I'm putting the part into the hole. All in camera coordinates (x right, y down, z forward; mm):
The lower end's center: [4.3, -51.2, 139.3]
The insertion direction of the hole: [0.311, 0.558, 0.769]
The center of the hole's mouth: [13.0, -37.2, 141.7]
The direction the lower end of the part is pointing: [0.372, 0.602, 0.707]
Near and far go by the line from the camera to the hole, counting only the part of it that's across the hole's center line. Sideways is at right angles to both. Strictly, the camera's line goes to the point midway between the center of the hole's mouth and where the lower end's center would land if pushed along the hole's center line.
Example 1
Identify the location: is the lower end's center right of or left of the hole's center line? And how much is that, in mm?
Left, 3 mm

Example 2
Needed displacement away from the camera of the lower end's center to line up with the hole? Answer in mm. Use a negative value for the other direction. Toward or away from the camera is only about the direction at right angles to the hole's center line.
-11

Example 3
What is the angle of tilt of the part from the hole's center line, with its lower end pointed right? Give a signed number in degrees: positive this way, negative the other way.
3

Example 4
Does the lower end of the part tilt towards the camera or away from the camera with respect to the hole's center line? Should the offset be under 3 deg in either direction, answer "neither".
Towards
